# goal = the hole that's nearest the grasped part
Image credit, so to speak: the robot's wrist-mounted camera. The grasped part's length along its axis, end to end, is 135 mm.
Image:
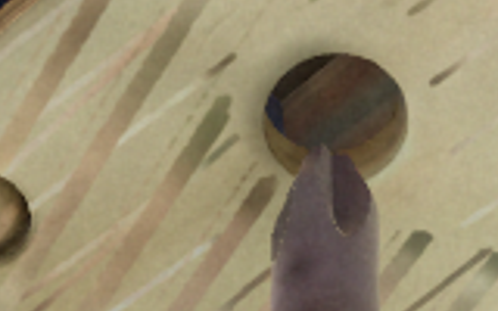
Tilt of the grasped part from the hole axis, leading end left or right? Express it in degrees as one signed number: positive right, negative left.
4
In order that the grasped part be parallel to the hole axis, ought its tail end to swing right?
yes
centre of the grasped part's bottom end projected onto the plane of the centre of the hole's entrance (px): (322, 144)
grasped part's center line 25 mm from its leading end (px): (324, 288)
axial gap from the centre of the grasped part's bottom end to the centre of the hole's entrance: 5.2 mm
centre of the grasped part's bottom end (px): (326, 165)
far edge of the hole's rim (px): (347, 186)
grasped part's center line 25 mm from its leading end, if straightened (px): (344, 282)
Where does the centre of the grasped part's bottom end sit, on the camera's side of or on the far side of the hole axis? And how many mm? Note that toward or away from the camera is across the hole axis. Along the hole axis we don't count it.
far side, 2.3 mm
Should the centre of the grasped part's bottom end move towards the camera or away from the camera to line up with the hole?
towards
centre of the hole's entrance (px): (336, 122)
